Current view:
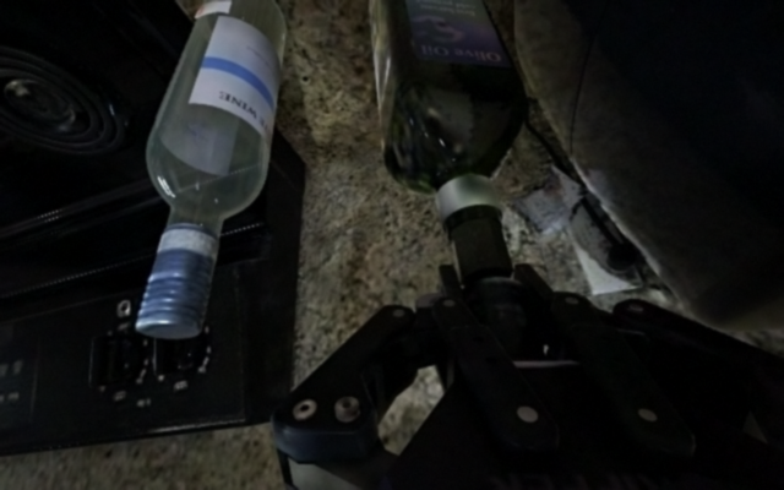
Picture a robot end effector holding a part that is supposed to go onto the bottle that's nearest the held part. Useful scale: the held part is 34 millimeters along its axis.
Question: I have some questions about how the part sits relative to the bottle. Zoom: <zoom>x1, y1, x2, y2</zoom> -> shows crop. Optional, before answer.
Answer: <zoom>430, 210, 560, 340</zoom>
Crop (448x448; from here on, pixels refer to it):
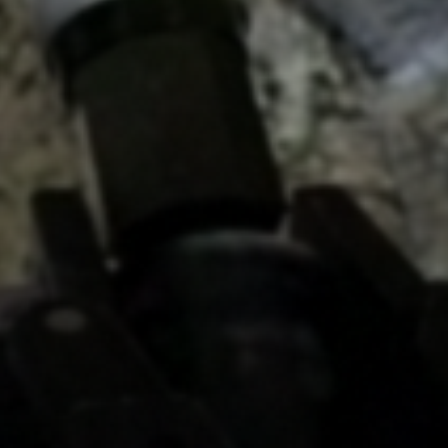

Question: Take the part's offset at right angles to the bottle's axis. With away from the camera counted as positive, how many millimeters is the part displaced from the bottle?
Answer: -2.6 mm

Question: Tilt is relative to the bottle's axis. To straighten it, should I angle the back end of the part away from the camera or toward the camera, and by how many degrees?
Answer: Away from the camera, 13 degrees

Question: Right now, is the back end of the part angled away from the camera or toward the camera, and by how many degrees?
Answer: Toward the camera, 13 degrees
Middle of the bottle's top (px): [193, 234]
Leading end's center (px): [210, 303]
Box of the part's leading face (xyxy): [90, 231, 335, 365]
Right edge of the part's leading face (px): [335, 281]
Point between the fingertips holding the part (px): [183, 246]
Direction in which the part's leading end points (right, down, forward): [0.01, -0.74, 0.68]
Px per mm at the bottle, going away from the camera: 2.9
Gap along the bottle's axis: 11.0 mm
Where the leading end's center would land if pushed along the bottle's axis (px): [191, 227]
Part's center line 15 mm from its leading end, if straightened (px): [238, 416]
